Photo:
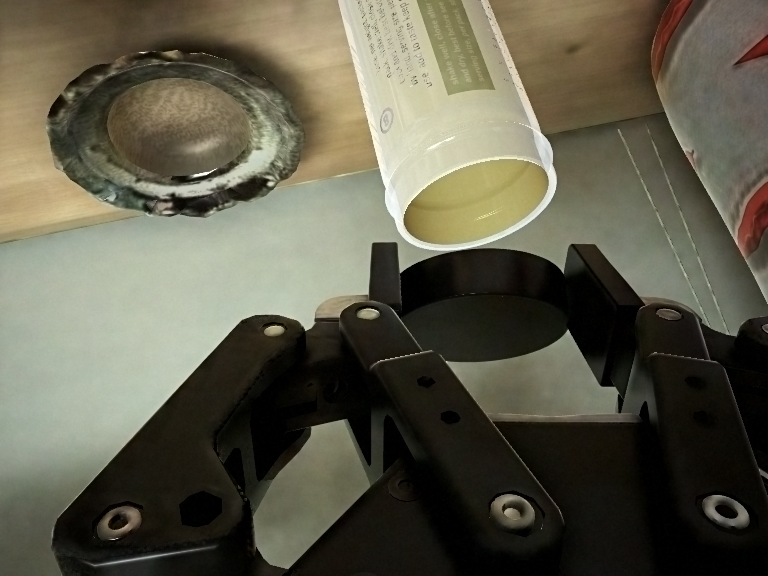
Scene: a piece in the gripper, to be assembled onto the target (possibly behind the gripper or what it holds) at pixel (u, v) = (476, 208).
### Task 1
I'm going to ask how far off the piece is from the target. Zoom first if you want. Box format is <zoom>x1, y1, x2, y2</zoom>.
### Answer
<zoom>310, 90, 670, 450</zoom>
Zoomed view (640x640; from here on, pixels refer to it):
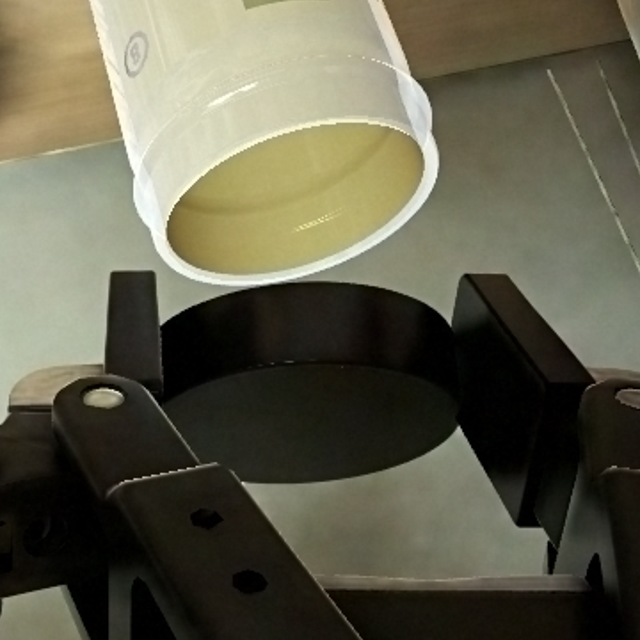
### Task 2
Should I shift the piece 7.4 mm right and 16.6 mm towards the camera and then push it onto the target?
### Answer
Not yet. Tilt the piece's tail end 10.8° right and 4.1° away from the camera, pivoting on its leading end. Then make that move, and guide it straight on.
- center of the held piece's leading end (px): (294,359)
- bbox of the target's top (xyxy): [153, 114, 441, 286]
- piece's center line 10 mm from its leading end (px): (298,415)
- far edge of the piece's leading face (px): (313,418)
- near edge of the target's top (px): (274,128)
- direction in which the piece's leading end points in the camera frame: [0.00, -0.89, 0.45]
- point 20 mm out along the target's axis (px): (333,322)
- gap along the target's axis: 16.9 mm
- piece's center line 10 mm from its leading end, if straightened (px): (310,414)
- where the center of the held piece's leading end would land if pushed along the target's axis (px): (267,271)
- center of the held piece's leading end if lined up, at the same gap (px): (327,303)
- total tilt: 11.5°
